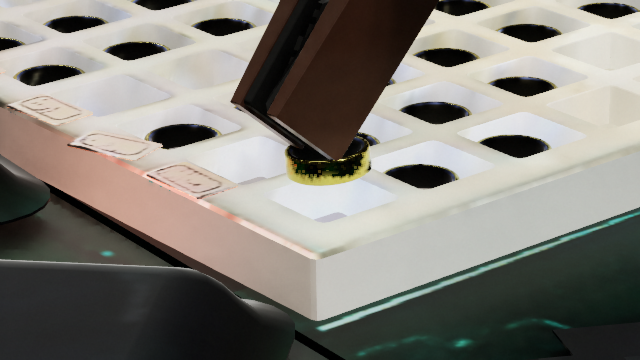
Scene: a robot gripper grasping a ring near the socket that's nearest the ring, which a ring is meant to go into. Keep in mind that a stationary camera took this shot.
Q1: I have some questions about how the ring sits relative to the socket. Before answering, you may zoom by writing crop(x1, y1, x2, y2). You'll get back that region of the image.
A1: crop(220, 100, 440, 320)
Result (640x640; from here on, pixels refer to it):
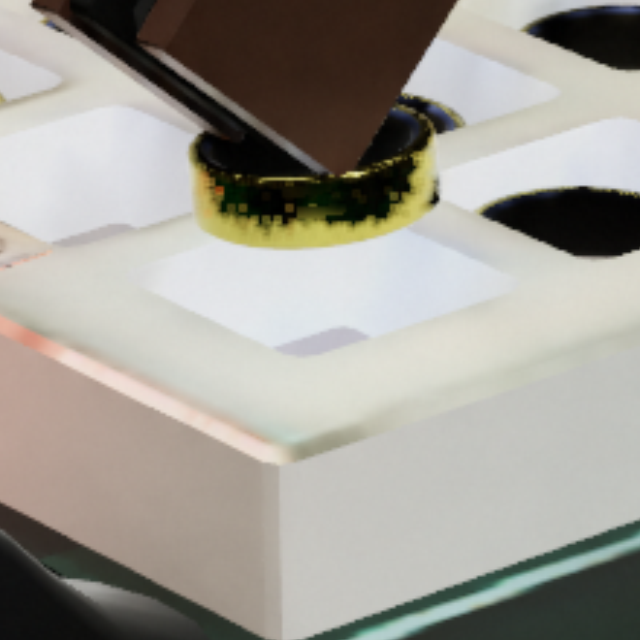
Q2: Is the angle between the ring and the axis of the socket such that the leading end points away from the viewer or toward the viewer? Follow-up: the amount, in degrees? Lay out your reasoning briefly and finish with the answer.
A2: If it were straight, the ring would be seen about 68° from end-on
It's seen about 71° from end-on
Its rear end leans 71 - 68 = 3° away from the viewer, so its leading end points toward the viewer
So: 3° toward
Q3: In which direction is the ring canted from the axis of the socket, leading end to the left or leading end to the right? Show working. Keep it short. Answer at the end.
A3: Leading end at (317, 209)
10 mm back along its center line: (307, 108)
If it were straight, that would be at (315, 109)
The difference has a component of 8.2 px to the left
At about 10.72 px/mm, that's 8.2 / 10.72 = 0.8 mm
Its rear end leans asin(0.8 / 10) = 5° that way, so its leading end points to the right
So: right
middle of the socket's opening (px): (322, 279)
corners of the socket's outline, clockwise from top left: (119, 274), (343, 203), (526, 284), (300, 359)
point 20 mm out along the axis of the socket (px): (318, 81)
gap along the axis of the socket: 7.1 mm
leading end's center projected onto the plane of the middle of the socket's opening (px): (318, 279)
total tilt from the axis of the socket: 5°
